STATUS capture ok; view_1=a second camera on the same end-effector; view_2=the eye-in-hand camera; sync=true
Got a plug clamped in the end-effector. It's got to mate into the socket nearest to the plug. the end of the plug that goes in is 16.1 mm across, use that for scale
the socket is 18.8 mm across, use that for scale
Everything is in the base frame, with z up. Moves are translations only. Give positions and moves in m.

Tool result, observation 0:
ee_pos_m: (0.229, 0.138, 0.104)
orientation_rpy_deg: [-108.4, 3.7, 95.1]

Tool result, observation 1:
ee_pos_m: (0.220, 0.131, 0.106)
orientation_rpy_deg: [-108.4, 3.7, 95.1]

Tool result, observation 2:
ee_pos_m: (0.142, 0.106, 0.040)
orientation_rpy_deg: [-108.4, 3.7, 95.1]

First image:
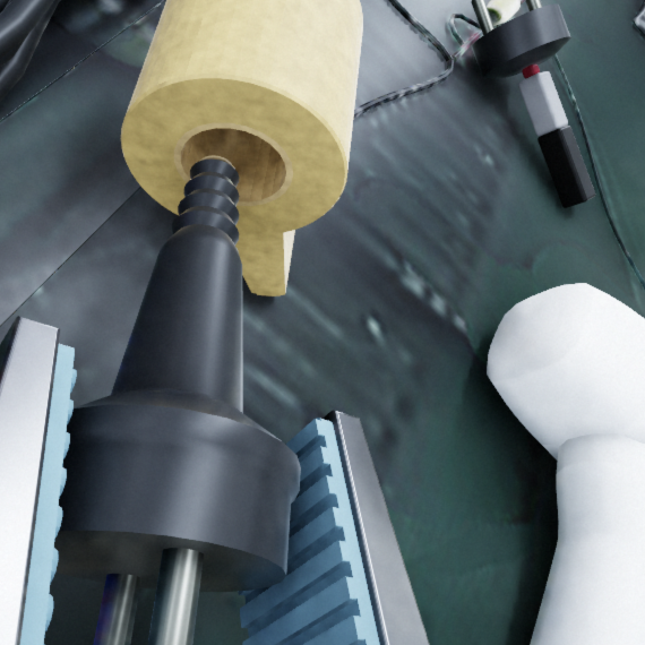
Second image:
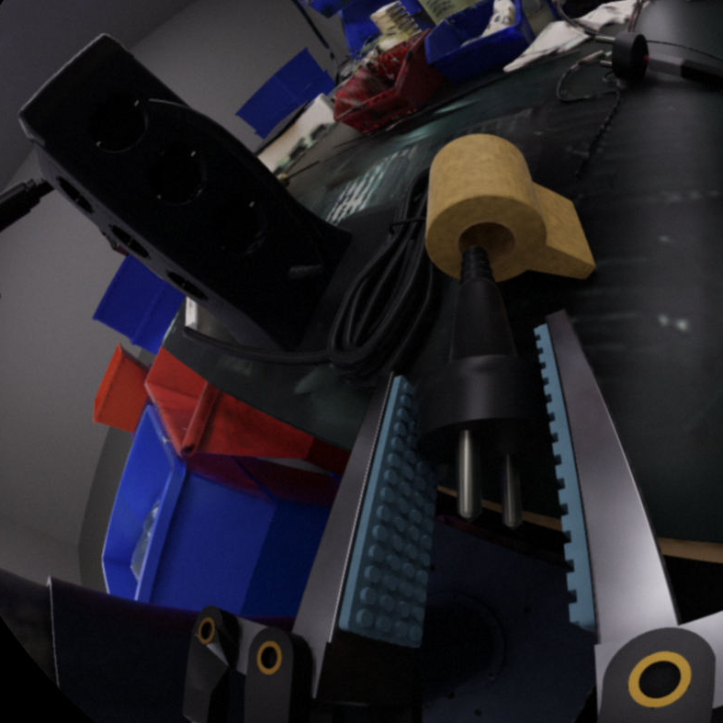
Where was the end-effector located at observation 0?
(0.229, 0.138, 0.104)
